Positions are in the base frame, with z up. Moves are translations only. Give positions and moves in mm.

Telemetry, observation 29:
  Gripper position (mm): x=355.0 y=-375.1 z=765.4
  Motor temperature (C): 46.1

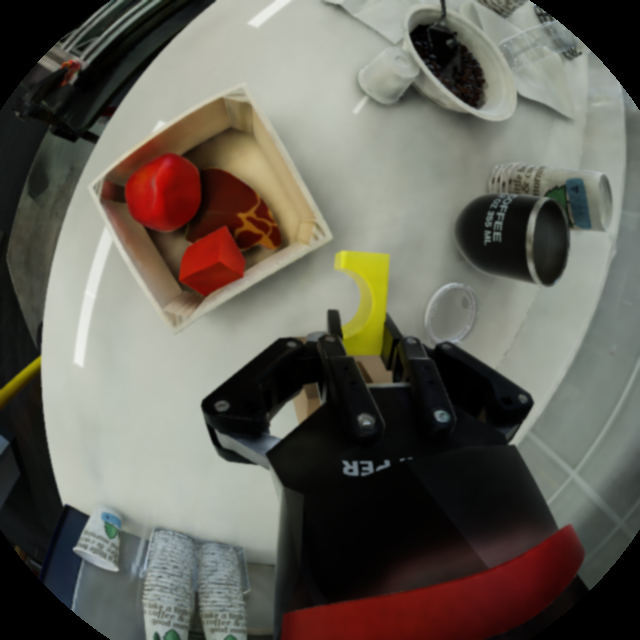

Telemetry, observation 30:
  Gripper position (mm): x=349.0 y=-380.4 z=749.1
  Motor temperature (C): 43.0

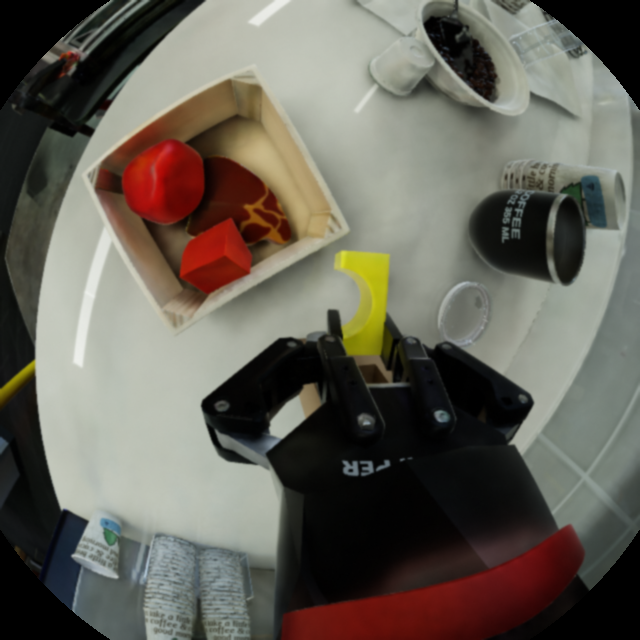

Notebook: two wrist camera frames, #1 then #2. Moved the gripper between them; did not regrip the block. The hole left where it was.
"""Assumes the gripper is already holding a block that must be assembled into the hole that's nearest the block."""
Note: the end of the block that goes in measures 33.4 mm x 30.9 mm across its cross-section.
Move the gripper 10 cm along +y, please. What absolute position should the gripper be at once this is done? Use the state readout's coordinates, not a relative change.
x=349.0 y=-280.4 z=749.1
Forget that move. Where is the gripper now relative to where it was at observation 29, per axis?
x=-6.0 y=-5.3 z=-16.3
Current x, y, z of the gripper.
x=349.0 y=-380.4 z=749.1
